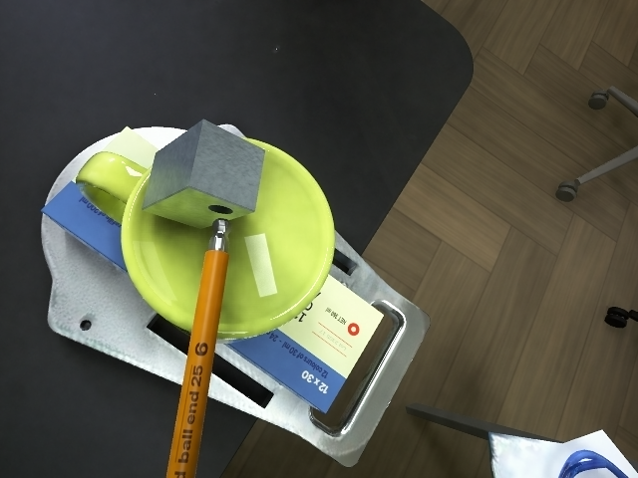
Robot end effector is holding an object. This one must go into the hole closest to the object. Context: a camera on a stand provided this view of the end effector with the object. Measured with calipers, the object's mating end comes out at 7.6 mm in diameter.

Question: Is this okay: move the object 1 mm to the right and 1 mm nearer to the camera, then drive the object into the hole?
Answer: No. That move goes the wrong way. Tilt the object's tail end 4.6° further from the camera, pivoting on its leading end. Move the object 1 mm to the left and 1 mm nearer to the camera. Then push it straight in.
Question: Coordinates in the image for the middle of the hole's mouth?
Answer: [220, 209]
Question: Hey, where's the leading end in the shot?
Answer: [223, 220]
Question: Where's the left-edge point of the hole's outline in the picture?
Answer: [208, 207]
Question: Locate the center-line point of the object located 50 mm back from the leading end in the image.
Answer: [196, 378]
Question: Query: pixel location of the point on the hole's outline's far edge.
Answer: [220, 213]
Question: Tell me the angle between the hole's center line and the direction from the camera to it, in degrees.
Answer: 72.0°
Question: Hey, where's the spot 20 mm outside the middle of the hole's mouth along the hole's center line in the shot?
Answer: [209, 267]
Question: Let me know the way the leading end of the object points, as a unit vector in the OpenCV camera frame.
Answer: [0.07, -0.93, 0.35]
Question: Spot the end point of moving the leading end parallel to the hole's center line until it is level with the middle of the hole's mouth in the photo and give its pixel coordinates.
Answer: [224, 211]
